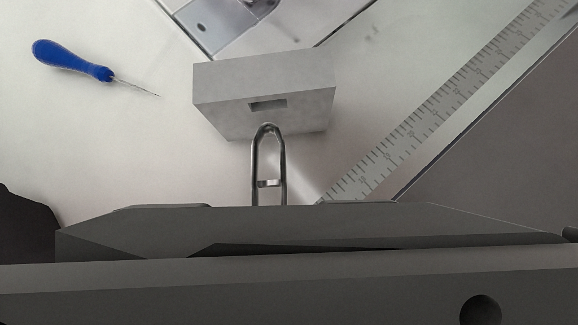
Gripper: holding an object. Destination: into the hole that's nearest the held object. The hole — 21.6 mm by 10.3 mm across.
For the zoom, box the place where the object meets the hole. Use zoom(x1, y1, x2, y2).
zoom(190, 70, 340, 220)
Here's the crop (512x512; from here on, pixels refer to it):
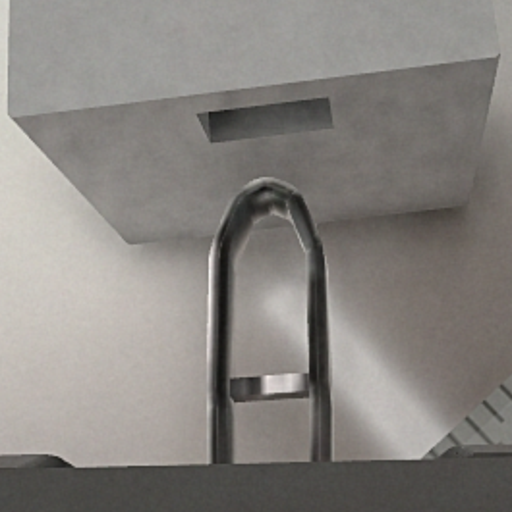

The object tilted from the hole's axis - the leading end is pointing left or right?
right

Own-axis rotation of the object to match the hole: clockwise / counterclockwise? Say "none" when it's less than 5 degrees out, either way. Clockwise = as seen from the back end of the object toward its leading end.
none

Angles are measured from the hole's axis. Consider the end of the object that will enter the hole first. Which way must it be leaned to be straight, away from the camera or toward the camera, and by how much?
Toward the camera, 6°

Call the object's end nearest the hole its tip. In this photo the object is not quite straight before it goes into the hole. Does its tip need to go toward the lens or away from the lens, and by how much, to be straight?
Toward the lens, 6°

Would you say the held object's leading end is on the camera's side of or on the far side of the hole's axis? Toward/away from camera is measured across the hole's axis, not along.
far side

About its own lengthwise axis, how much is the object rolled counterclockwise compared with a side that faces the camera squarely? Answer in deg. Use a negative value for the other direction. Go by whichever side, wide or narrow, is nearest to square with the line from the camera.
10
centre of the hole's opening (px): (267, 121)
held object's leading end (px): (269, 188)
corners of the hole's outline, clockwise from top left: (195, 113), (328, 96), (333, 128), (210, 143)
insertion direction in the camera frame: [-0.10, -0.96, 0.27]
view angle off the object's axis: 59 degrees
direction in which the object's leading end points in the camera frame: [-0.02, -0.93, 0.38]

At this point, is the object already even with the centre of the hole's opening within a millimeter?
no
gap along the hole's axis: 7 mm
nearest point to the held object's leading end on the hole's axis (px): (270, 157)
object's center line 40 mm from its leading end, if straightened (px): (287, 408)
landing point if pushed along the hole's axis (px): (267, 155)
